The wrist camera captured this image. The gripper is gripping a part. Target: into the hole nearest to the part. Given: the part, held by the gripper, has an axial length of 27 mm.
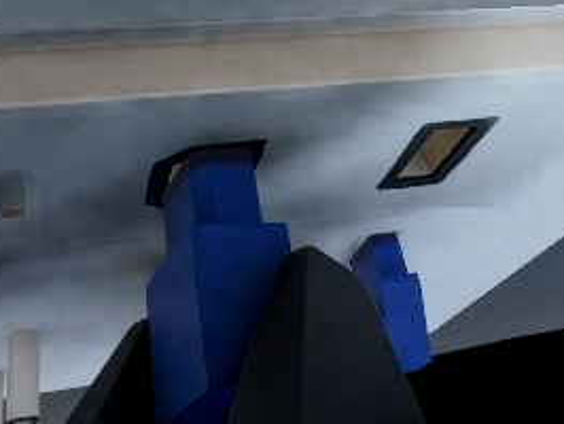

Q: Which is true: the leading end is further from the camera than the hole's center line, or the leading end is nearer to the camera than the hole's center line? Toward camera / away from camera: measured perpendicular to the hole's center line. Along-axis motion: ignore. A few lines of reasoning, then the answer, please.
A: Leading end at [202, 176], hole at [201, 180]
Gap along the axis ≈ 3.0 mm
Pushed straight in, it lands at [199, 155]
Its miss has a component of 24.9 px nearer to the camera
Scale that way ≈ 2.82 px/mm
Offset = 24.9 / 2.82 = 8.8 mm
So: nearer
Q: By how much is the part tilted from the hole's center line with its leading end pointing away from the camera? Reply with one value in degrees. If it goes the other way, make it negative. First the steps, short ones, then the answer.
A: If it were straight, the part would be seen about 68° from end-on
It's seen about 67° from end-on
Its rear end leans 68 - 67 = 1° nearer to the camera, so its leading end points further from the camera
So: 1
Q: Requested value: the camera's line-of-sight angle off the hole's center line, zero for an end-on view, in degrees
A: 68
